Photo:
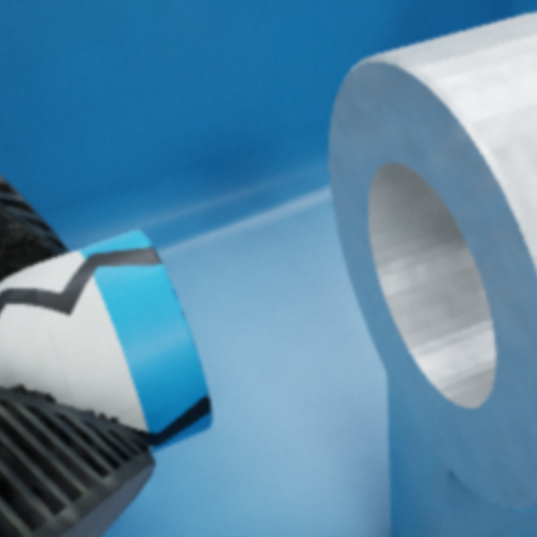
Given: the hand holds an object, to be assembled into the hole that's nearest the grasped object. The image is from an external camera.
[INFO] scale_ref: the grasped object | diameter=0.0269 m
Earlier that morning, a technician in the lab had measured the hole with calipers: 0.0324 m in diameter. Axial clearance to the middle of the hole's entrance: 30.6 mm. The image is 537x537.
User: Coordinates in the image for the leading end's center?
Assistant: (172, 328)

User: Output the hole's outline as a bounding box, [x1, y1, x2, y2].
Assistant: [368, 162, 495, 408]

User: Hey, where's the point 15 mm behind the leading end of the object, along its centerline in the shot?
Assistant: (58, 372)

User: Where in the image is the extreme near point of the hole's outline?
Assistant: (477, 270)

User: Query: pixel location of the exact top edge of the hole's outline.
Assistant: (382, 165)

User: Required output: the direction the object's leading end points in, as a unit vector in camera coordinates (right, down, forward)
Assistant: [0.89, -0.32, 0.32]

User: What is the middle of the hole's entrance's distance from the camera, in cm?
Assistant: 12.6 cm

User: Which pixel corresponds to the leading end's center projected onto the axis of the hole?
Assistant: (197, 367)

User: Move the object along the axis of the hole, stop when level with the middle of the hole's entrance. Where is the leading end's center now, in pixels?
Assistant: (384, 255)

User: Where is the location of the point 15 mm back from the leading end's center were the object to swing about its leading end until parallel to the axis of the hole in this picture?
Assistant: (57, 368)

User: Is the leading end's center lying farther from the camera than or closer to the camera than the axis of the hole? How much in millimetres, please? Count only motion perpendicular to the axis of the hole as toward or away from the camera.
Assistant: Farther, 11 mm

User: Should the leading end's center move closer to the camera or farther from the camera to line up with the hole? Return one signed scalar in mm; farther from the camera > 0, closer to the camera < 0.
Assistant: -11

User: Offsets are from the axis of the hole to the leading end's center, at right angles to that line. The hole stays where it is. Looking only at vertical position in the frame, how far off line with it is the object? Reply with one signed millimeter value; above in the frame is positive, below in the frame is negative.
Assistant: +5 mm

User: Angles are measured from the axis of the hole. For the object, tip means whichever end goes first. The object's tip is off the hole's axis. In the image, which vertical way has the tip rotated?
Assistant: Up
